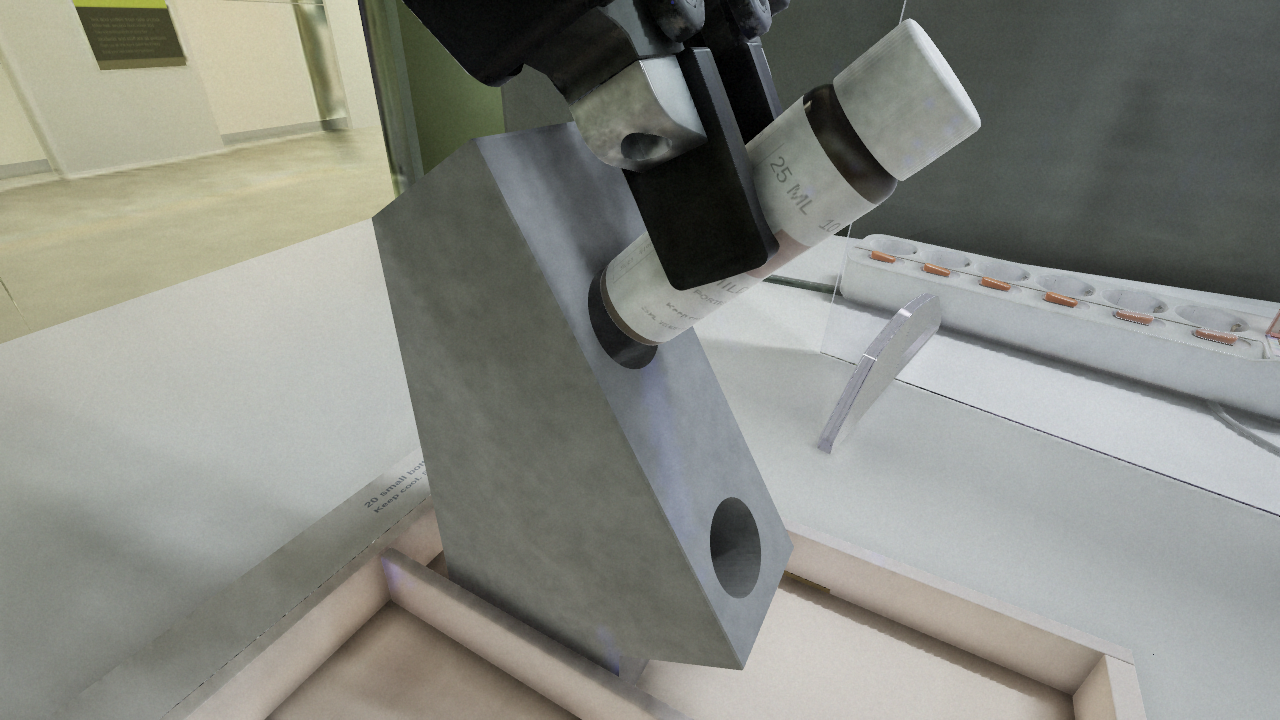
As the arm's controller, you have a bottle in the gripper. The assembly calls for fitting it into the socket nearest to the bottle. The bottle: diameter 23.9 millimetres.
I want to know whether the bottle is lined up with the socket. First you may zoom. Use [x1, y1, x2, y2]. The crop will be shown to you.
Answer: [440, 0, 1060, 620]
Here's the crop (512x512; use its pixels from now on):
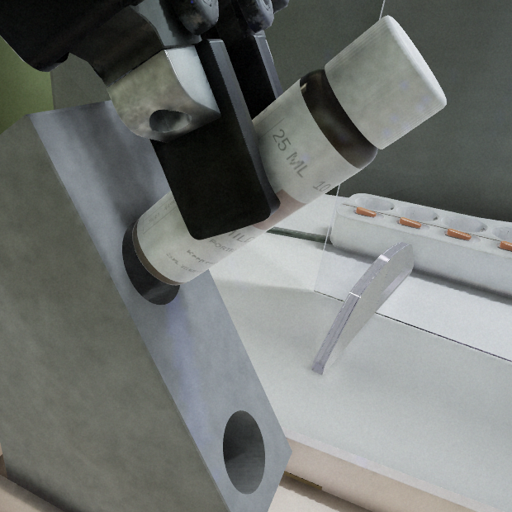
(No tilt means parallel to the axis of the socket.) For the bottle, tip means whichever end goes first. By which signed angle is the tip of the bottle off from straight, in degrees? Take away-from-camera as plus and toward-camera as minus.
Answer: +2°
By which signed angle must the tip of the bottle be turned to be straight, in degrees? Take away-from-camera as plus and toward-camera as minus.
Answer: -2°
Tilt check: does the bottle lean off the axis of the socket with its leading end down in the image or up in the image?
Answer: Down
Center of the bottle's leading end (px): [161, 252]
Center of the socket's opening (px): [153, 262]
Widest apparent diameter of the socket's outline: 88 px
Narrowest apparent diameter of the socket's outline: 53 px
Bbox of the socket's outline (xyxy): [122, 219, 180, 304]
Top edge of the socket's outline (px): [138, 220]
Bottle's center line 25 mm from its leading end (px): [221, 206]
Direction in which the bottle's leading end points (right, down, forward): [-0.64, 0.42, 0.64]
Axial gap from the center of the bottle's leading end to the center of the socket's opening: 3.7 mm
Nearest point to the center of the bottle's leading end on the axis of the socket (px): [162, 258]
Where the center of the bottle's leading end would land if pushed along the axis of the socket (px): [151, 255]
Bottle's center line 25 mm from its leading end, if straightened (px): [231, 225]
